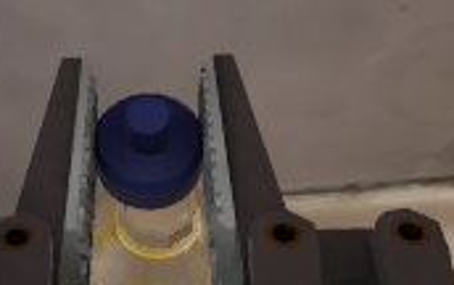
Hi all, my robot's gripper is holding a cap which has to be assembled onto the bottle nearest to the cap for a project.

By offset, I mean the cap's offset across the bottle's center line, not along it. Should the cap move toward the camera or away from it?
toward
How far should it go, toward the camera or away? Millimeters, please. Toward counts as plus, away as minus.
+3 mm
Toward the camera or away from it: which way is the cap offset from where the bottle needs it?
Away
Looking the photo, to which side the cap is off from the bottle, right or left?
Left
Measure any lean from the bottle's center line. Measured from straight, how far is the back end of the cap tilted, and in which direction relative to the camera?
6°, toward the camera
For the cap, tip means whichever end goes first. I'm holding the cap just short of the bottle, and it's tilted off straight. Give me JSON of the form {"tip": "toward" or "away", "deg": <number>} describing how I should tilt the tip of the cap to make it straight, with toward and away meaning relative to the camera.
{"tip": "toward", "deg": 6}
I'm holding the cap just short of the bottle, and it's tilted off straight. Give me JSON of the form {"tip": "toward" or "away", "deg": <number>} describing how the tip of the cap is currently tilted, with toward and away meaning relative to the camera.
{"tip": "away", "deg": 6}
